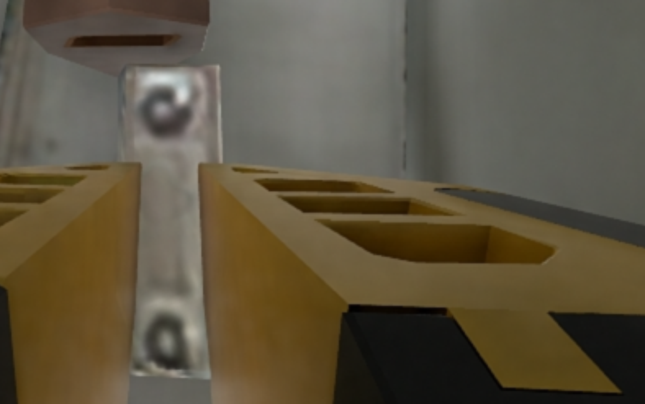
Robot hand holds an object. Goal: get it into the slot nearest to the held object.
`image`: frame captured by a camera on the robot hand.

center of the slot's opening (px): [119, 41]
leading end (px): [167, 65]
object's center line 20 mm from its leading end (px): [168, 190]
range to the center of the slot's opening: 9.3 cm
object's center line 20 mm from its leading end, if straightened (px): [168, 190]
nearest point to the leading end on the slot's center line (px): [119, 69]
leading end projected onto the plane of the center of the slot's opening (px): [167, 35]

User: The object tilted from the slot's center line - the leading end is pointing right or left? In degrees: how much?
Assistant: right, 0.2 deg

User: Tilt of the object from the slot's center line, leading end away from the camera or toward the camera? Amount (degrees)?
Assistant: away, 1.3 deg

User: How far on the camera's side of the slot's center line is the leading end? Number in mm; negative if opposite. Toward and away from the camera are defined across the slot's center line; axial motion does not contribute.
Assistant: +3.5
